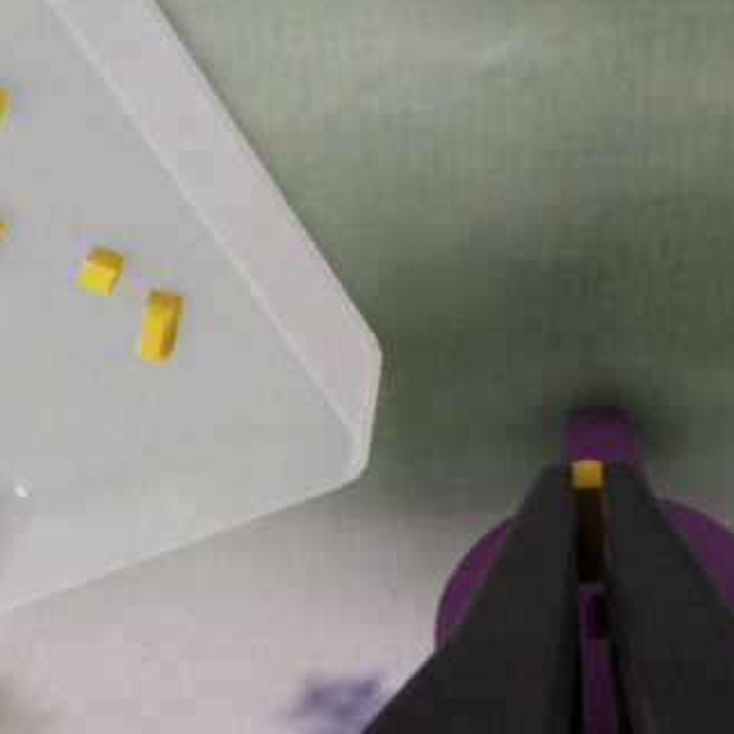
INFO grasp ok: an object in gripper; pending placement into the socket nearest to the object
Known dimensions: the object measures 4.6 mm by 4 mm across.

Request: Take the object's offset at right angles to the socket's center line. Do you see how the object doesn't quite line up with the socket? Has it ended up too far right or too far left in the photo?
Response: It's ended up too far left.
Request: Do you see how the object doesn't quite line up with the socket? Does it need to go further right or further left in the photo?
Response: It needs to go further right.
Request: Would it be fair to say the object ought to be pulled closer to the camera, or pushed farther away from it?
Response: pushed
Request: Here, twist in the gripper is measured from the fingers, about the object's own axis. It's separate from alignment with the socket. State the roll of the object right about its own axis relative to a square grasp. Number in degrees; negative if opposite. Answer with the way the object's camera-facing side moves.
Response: 0
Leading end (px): (590, 565)
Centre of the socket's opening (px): (609, 615)
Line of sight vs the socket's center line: 41°
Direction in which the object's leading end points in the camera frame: [0.05, 0.90, 0.42]
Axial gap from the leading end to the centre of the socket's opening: 13 mm
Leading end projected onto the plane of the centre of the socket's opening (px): (594, 655)
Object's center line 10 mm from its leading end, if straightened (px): (587, 489)
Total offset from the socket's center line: 5 mm
